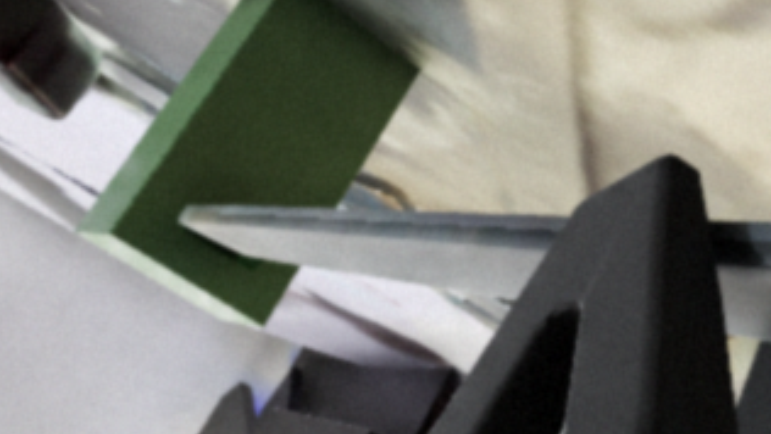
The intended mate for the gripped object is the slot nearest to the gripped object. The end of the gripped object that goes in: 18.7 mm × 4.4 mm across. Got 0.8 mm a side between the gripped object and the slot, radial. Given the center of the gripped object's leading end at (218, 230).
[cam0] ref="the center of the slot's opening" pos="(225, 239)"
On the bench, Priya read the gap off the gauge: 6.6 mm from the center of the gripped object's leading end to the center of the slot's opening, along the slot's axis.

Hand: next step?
Swing the gripped object's tail end 6° farther from the camera, pivoting on its leading end. Turn it 5° clockwise, as seen from its tail end. Move the gripped object 0.002 m down in the image and 0.004 m farther from the camera. Then slide it straight in.
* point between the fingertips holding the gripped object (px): (741, 231)
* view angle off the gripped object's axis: 13°
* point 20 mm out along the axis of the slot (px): (258, 241)
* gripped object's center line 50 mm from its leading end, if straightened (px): (308, 236)
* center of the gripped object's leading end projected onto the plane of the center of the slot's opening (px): (208, 230)
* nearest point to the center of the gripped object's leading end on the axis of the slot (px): (236, 240)
